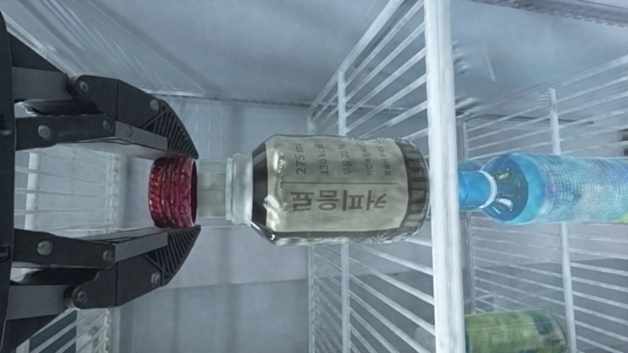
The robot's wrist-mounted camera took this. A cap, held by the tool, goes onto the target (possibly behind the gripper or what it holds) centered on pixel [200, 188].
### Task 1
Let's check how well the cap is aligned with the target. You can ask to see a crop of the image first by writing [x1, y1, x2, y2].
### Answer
[120, 120, 240, 240]
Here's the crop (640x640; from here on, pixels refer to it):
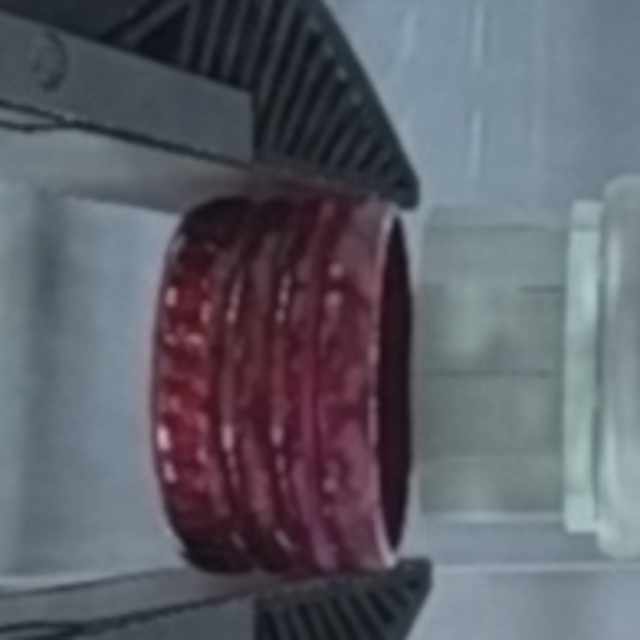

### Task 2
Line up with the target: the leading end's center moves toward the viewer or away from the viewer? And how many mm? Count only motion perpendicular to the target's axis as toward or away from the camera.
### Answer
Can't tell exactly from this view: probably between 6 mm toward and 7 mm away. A closer look or another angle would help.

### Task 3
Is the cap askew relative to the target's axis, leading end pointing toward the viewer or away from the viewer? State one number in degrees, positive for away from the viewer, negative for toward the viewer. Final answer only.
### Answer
1
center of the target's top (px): (431, 364)
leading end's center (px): (399, 383)
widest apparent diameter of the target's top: 316 px
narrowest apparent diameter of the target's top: 37 px
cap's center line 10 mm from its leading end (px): (293, 384)
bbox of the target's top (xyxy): [411, 206, 447, 523]
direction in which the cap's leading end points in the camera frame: [0.97, 0.00, 0.26]
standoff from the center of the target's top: 3 mm
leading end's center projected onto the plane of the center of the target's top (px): (426, 383)
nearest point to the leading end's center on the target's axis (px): (404, 364)
